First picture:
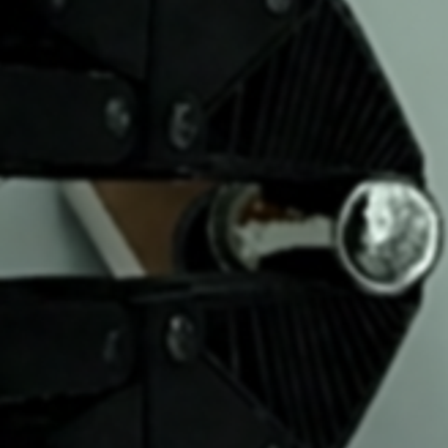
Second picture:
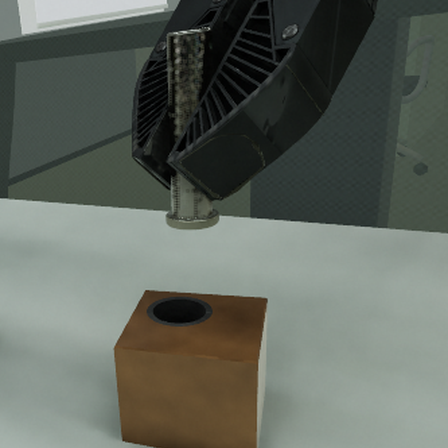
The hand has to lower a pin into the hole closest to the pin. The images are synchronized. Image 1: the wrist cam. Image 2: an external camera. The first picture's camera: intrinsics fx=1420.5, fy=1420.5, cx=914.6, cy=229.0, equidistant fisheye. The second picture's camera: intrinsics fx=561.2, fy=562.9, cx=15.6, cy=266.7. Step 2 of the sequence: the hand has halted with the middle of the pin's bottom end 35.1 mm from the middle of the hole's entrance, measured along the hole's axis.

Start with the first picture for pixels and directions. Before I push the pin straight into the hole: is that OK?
Not yet. Shift the pin 4.0 mm right and 4.0 mm toward the bottom of the picture. Then push it straight in.

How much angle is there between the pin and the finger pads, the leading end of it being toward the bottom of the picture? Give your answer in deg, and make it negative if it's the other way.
0
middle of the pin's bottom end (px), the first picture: (264, 227)
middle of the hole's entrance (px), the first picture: (236, 251)
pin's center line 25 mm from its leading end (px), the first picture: (304, 229)
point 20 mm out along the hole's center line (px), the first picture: (264, 252)
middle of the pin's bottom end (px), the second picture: (192, 222)
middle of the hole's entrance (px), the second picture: (179, 310)
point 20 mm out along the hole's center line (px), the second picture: (177, 262)
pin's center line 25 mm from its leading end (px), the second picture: (191, 152)
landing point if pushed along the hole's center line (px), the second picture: (194, 310)
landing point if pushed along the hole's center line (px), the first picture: (214, 228)
